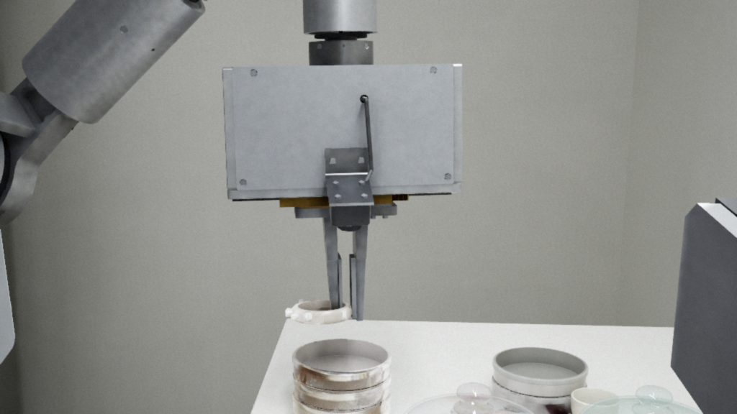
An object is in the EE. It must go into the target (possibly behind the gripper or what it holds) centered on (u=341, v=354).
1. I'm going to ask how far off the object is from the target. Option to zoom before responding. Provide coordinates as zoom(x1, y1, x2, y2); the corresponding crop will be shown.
zoom(170, 144, 440, 414)
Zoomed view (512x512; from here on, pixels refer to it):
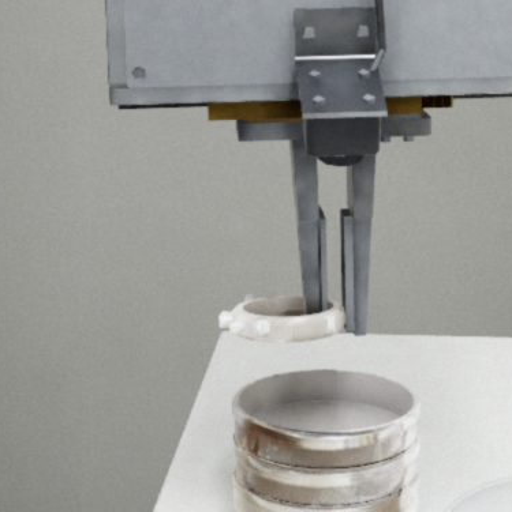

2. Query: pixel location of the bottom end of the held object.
(288, 330)

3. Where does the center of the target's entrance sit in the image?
(326, 399)

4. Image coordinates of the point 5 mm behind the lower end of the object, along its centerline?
(288, 317)

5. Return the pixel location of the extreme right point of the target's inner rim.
(414, 399)

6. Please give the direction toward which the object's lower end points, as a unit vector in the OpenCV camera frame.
[0.02, 0.99, 0.10]

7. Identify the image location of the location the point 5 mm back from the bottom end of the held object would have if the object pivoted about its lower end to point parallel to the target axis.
(288, 317)

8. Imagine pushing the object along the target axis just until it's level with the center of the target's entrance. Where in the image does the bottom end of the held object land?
(288, 407)

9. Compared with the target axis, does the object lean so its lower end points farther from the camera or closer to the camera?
closer

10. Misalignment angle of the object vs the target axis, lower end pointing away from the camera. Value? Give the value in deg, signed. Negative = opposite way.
-4

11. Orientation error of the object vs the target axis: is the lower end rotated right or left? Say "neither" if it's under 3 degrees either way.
neither

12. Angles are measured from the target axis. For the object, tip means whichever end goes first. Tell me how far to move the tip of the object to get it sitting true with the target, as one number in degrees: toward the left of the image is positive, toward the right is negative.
2°

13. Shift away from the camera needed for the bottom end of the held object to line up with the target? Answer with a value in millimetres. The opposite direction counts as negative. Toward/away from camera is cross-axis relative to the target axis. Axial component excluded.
9

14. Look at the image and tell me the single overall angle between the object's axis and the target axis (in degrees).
5 degrees
